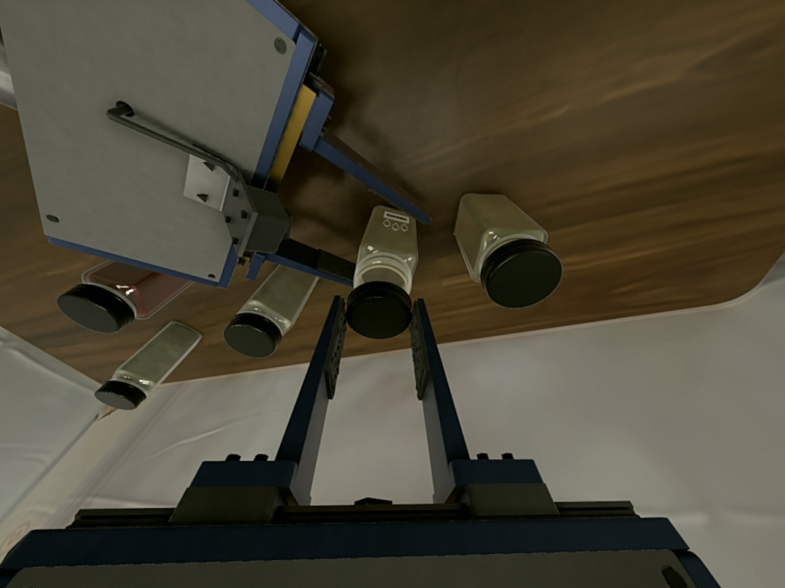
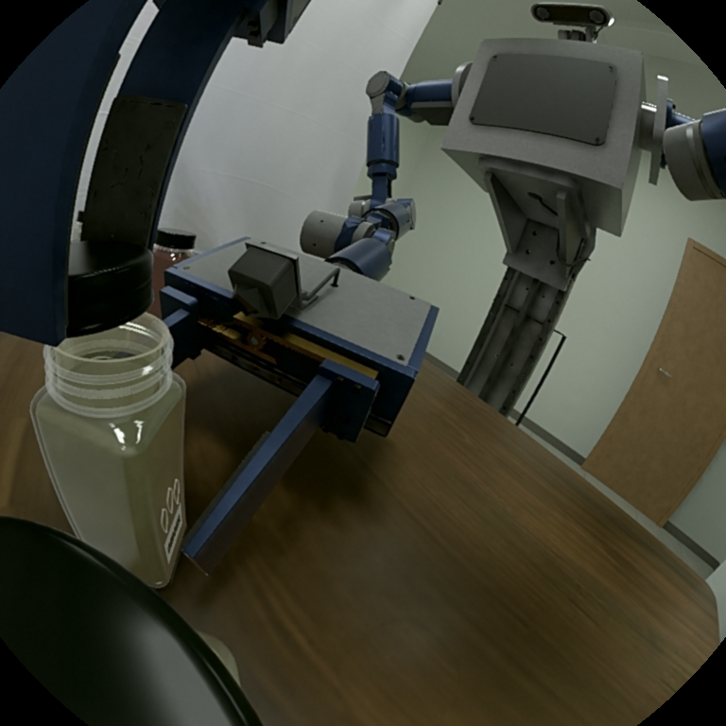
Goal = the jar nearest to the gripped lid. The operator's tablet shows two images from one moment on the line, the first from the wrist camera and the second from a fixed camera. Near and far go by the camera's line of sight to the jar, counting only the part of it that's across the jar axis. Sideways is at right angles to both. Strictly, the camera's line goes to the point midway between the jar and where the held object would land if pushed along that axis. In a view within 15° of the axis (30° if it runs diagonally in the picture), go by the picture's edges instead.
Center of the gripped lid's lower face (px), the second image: (82, 303)
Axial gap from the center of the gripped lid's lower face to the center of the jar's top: 5.4 mm
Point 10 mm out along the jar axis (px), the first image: (380, 298)
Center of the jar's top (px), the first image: (381, 289)
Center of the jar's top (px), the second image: (108, 329)
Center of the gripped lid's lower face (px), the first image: (379, 305)
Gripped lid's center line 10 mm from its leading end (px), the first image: (378, 317)

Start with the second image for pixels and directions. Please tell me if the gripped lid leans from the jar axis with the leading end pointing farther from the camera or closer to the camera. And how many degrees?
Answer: 1° farther

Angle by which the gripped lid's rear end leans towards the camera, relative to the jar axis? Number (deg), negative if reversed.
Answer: 1
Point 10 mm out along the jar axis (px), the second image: (110, 291)
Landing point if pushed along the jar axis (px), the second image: (82, 322)
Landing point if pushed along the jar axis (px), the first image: (380, 300)

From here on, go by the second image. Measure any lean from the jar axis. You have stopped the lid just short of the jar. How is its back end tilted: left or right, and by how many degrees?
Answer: Left, 6°

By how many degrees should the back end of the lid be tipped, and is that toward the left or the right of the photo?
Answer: 6°, toward the right.
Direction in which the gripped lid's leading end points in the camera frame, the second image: [-0.27, 0.86, 0.44]

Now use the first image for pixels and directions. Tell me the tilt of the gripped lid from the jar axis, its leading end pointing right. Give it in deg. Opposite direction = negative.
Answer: -4

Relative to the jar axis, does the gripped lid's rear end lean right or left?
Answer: Right
